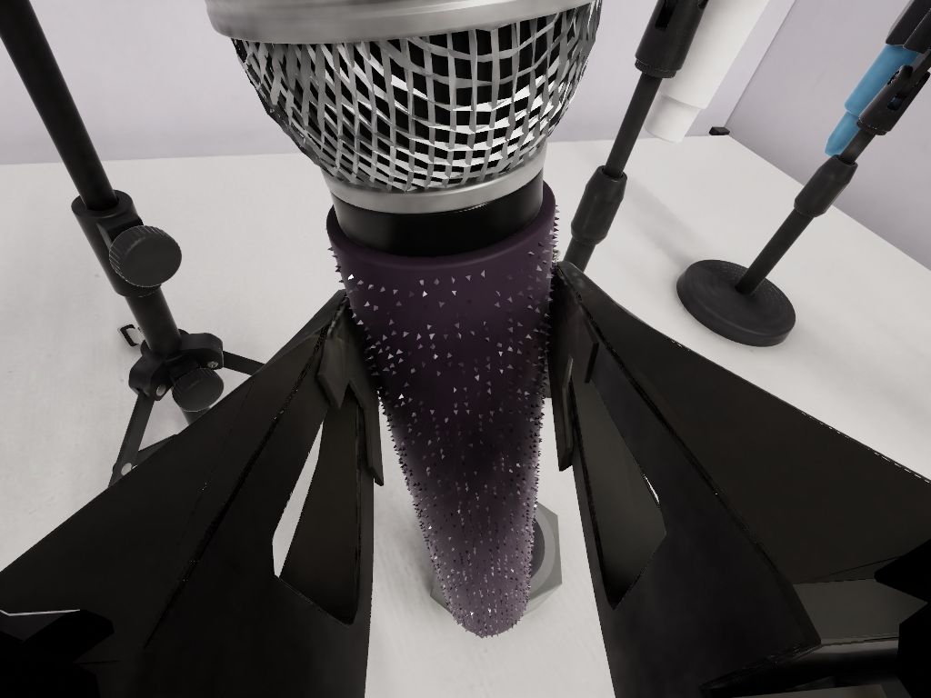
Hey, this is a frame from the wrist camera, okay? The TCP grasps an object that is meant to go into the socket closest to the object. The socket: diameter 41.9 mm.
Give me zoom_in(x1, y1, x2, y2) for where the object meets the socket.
zoom_in(250, 308, 640, 698)
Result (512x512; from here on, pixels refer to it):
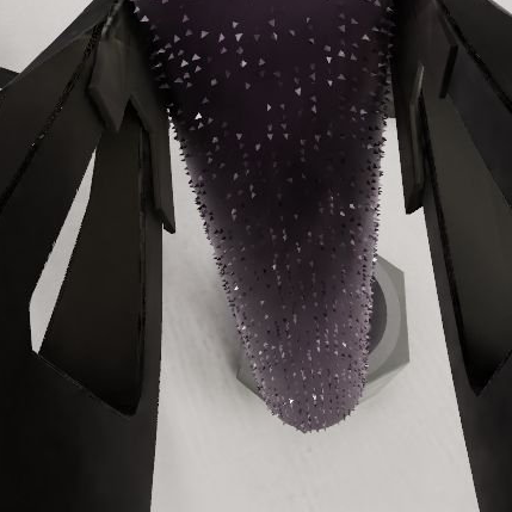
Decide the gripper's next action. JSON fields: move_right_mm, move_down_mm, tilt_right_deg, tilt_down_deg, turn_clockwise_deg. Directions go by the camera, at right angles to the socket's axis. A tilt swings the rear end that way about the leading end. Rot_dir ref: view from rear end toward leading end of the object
{"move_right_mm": 10.3, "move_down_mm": -25.6, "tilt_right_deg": 14, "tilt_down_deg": 5, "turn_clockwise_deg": 0}
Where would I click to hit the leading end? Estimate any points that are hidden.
(311, 372)
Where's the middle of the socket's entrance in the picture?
(332, 304)
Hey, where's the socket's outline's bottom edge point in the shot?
(335, 365)
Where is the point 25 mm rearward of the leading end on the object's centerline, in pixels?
(307, 341)
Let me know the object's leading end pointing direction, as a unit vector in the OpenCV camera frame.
[0.08, 0.72, 0.69]
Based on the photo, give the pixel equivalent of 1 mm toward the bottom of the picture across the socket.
2.7
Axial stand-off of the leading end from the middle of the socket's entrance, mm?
8 mm
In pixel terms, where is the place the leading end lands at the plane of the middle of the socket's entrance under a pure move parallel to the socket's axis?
(306, 379)
